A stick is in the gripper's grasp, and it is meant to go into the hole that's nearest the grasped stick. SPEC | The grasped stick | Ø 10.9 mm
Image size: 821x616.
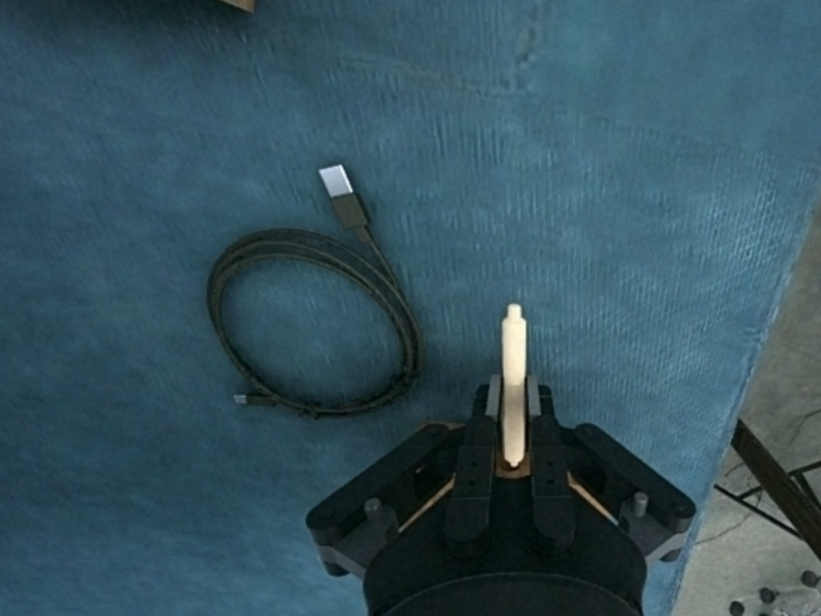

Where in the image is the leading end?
(514, 464)
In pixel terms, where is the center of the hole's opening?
(509, 464)
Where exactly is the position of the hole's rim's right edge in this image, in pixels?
(520, 464)
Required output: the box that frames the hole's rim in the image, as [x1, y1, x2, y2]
[498, 457, 520, 471]
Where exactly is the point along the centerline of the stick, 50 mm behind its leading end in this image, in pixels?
(514, 394)
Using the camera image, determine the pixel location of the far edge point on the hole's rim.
(509, 457)
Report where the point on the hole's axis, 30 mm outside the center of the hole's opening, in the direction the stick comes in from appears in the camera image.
(511, 423)
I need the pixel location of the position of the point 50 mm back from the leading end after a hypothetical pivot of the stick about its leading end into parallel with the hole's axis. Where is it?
(517, 392)
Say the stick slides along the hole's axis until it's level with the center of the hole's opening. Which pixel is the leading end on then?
(513, 466)
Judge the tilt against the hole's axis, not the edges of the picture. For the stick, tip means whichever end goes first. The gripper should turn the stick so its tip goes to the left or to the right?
So the tip goes to the left.
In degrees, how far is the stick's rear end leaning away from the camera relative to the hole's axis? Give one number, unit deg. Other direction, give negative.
-2
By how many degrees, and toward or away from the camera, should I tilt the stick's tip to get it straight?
2 degrees, toward the camera.
